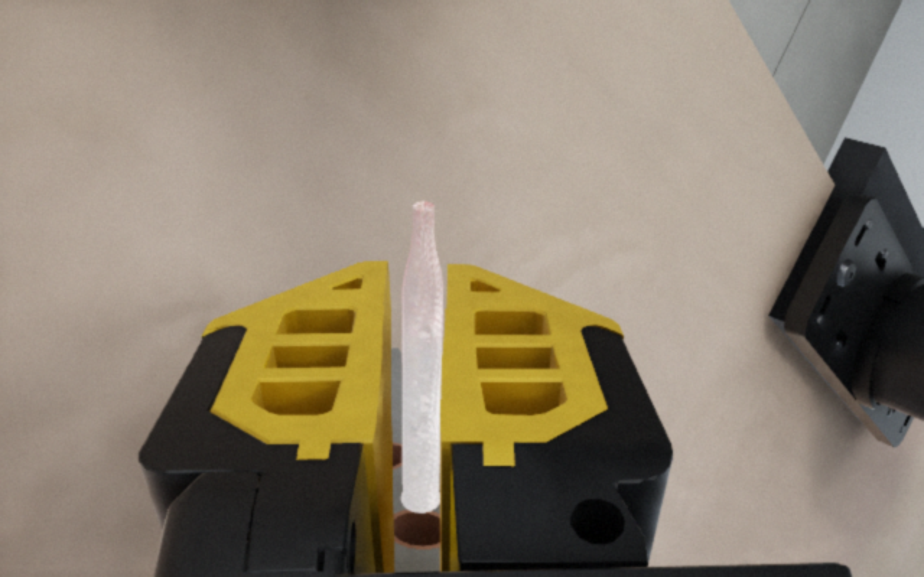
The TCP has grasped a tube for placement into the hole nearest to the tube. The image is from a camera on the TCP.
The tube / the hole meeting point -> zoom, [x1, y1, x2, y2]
[260, 297, 540, 577]
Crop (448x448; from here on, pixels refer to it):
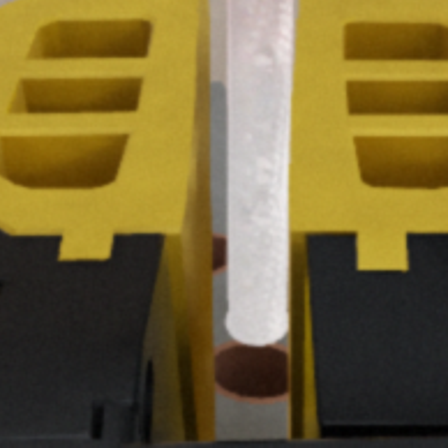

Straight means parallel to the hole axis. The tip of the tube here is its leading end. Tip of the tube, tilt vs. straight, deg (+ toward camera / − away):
-11.1°

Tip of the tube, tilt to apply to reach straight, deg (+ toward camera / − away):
11.1°

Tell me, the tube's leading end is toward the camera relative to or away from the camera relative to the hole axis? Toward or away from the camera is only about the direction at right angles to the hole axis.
away

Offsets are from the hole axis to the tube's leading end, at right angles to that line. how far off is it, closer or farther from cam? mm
farther, 2.1 mm

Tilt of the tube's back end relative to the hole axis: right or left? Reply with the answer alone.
left

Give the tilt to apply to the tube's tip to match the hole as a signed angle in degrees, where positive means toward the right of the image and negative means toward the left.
-3.6°

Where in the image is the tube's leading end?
[257, 323]

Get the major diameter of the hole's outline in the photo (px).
94 px

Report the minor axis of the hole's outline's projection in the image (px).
53 px

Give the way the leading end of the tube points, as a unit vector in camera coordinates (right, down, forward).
[-0.03, 0.84, 0.54]

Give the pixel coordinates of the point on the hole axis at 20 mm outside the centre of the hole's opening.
[270, 220]

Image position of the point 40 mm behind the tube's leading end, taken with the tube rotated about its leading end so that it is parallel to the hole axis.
[288, 8]

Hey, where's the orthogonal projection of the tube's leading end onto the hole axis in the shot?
[259, 333]
